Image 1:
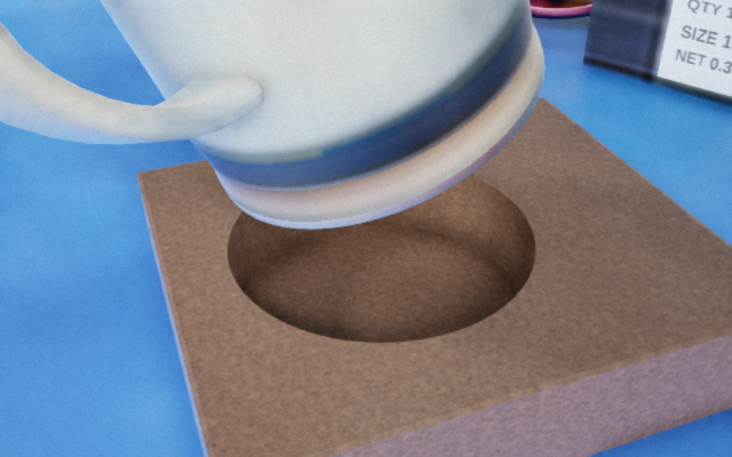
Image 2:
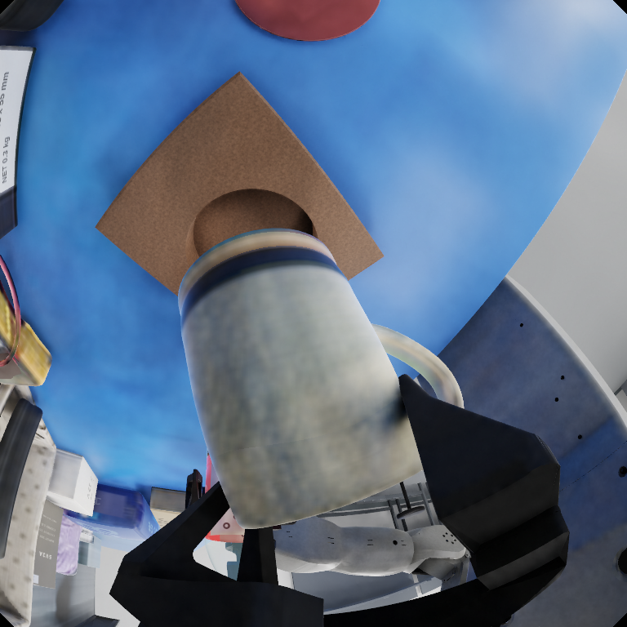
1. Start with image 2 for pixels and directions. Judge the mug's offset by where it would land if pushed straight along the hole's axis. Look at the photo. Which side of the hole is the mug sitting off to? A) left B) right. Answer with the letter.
B
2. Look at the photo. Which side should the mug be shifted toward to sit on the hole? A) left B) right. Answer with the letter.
A
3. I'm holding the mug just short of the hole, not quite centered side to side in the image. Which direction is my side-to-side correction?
Leftward.
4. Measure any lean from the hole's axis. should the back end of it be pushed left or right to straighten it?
left
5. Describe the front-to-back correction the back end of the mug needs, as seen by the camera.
Leaning toward the camera
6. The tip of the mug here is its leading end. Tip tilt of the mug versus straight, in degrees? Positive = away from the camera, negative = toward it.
-16°
